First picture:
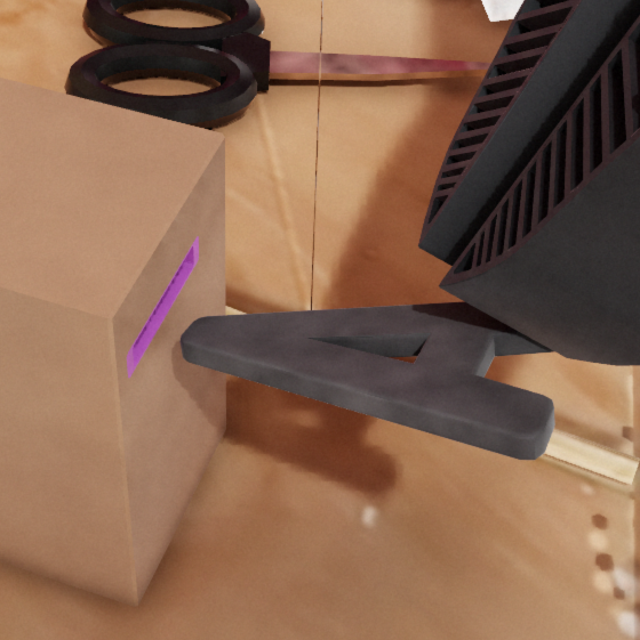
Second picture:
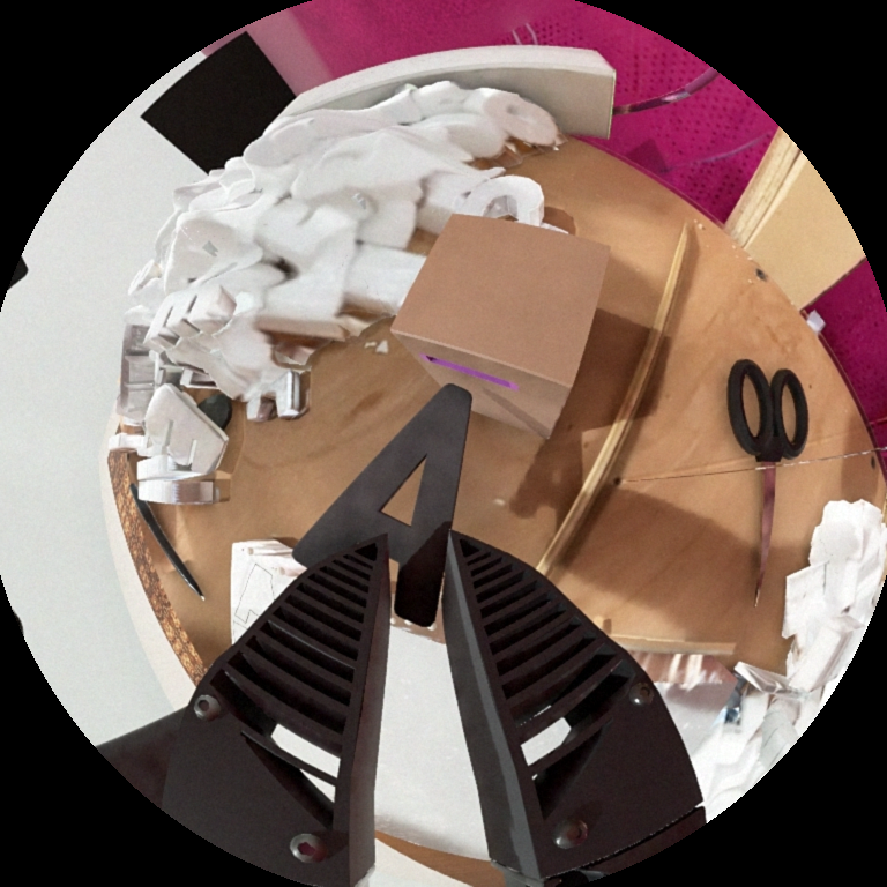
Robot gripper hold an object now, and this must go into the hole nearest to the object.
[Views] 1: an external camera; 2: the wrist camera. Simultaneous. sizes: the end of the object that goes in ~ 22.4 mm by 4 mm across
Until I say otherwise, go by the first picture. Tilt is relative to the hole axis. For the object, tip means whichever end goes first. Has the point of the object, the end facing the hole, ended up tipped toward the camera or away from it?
Away from it

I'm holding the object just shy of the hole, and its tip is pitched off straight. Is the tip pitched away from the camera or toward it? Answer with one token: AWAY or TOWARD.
AWAY

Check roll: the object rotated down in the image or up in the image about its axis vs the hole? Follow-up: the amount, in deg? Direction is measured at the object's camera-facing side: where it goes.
Up, 15°

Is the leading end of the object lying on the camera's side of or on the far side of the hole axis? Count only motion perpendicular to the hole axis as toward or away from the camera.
Far side

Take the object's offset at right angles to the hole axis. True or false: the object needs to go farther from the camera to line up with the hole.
False

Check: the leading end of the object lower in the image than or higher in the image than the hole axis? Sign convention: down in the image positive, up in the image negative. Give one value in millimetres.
+3.9

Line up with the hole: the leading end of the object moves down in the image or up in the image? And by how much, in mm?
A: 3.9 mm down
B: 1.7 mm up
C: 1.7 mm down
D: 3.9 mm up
D

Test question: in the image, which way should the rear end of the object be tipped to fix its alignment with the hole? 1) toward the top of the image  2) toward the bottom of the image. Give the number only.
2
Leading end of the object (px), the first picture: x=188, y=338
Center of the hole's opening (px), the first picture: x=164, y=304
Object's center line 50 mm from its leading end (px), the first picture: x=510, y=367
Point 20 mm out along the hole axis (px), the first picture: x=288, y=339
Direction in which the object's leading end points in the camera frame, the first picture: [-0.92, -0.06, 0.38]
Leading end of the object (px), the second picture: x=460, y=389
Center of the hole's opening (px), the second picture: x=467, y=370
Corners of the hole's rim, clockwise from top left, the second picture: x=424, y=355, x=509, y=382, x=510, y=388, x=430, y=361
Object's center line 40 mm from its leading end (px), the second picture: x=390, y=528
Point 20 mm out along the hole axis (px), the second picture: x=436, y=443
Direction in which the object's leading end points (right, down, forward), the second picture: [0.43, -0.87, 0.26]
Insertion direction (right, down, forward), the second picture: [0.38, -0.92, 0.02]
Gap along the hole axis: 4.3 mm
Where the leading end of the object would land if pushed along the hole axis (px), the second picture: x=466, y=375
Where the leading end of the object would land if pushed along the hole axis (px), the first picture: x=162, y=330
